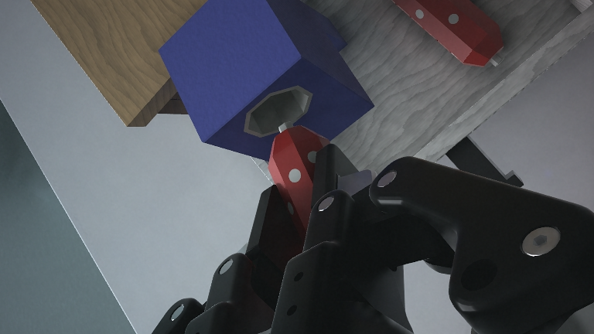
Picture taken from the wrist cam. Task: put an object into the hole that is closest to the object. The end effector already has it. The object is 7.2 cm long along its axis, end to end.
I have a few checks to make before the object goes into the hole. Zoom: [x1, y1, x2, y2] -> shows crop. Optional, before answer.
[190, 50, 350, 210]
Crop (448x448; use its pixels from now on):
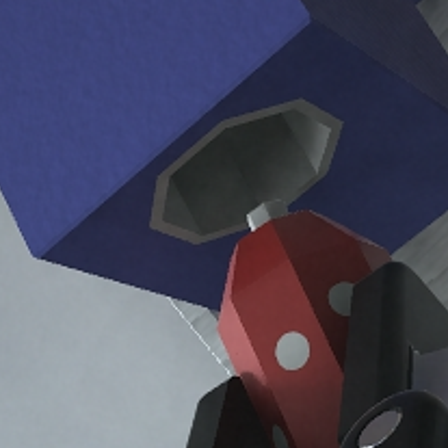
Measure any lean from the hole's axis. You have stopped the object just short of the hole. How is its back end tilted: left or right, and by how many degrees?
Left, 4°
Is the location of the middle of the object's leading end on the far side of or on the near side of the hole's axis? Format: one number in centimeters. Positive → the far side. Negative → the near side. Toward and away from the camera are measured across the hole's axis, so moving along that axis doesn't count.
0.28
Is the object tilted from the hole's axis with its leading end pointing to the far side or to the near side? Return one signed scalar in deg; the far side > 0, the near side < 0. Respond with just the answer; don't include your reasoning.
-5
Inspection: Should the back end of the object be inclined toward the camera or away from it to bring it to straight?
The back end should be inclined 5° toward the camera.
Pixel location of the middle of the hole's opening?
[246, 174]
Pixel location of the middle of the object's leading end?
[264, 210]
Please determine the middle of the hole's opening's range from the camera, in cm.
18.8 cm
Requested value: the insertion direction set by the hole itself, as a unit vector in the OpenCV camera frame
[-0.45, -0.80, 0.40]
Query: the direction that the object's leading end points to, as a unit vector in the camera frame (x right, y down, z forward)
[-0.40, -0.86, 0.31]
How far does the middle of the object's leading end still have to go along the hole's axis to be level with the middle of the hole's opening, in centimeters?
0.42 cm
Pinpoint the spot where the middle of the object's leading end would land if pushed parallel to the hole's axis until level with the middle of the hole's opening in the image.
[250, 185]
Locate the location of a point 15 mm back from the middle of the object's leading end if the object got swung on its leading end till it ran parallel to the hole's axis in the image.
[317, 302]
